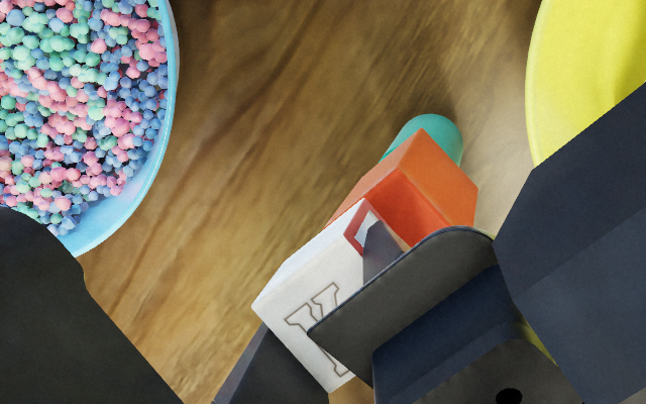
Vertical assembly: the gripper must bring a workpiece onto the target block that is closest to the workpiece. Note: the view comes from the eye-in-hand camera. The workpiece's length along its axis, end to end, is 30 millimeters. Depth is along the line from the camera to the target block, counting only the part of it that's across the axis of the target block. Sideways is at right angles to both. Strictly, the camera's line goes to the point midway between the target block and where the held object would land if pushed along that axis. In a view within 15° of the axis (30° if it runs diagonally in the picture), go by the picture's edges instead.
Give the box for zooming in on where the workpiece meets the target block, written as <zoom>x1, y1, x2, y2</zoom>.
<zoom>150, 4, 550, 404</zoom>
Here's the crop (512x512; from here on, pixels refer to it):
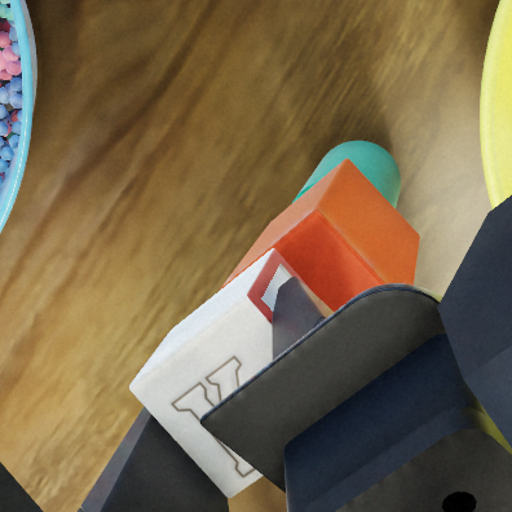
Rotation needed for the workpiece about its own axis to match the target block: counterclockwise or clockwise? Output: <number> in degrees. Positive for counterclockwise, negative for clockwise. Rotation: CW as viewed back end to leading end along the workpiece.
1
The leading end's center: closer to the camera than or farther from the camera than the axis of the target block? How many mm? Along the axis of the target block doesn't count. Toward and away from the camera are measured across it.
Farther, 10.0 mm
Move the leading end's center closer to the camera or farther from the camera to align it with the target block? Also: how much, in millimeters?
Closer, 10.0 mm
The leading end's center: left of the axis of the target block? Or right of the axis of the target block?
Left
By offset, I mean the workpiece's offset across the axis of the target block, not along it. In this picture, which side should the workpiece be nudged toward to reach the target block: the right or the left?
It should be nudged toward the right.
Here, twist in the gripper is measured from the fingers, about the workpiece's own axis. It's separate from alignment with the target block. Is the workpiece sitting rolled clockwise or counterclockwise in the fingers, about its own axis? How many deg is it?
Clockwise, 1°
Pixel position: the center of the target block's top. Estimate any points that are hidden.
(311, 303)
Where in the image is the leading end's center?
(265, 339)
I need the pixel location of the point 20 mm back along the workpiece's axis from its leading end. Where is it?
(246, 378)
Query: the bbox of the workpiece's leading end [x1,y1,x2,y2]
[171, 246, 364, 427]
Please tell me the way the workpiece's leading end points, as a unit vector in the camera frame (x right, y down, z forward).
[0.22, -0.28, 0.93]
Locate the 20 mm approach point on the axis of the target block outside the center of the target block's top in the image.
(294, 337)
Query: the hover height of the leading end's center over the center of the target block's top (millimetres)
5.3 mm
